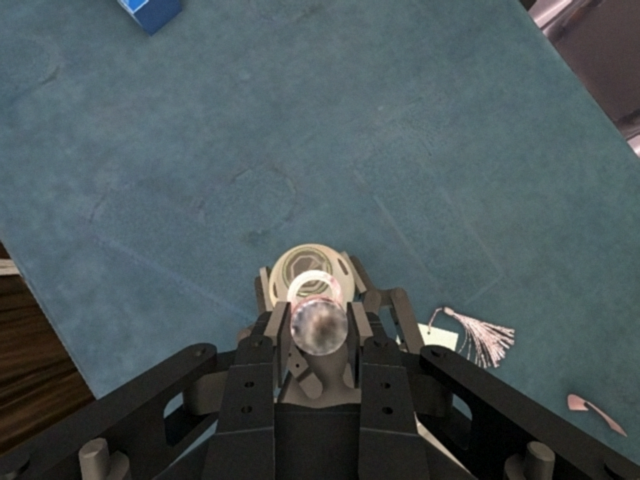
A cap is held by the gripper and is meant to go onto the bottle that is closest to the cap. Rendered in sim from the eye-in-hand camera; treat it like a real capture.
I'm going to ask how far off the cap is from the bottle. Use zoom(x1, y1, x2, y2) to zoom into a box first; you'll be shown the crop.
zoom(230, 250, 400, 420)
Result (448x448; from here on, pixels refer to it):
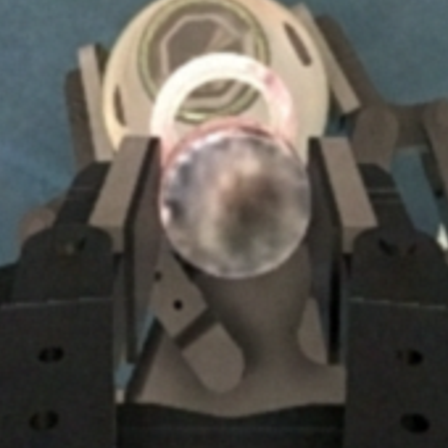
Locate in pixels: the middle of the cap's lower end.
(233, 190)
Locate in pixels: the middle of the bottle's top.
(225, 131)
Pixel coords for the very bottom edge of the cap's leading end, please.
(233, 265)
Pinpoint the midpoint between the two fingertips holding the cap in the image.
(233, 200)
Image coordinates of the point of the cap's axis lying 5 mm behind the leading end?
(233, 197)
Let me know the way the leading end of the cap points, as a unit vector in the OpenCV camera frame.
[0.01, 0.00, 1.00]
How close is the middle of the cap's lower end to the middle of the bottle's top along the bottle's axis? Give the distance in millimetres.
Unclear when looking along the axis: probably 0 to 14 mm. A side view would help.
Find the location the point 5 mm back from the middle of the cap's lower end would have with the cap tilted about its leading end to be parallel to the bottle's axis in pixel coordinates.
(233, 195)
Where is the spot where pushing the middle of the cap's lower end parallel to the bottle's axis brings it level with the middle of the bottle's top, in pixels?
(233, 180)
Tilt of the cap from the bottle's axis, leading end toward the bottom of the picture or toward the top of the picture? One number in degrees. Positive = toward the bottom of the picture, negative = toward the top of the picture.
-4
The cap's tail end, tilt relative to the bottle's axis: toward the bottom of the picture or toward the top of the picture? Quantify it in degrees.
4° down
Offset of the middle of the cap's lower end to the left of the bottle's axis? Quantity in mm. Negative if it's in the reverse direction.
-1.7
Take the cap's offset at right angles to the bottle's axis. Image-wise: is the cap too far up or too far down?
Too far down
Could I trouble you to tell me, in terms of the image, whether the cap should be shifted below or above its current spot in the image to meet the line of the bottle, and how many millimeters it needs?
Above, 9.9 mm
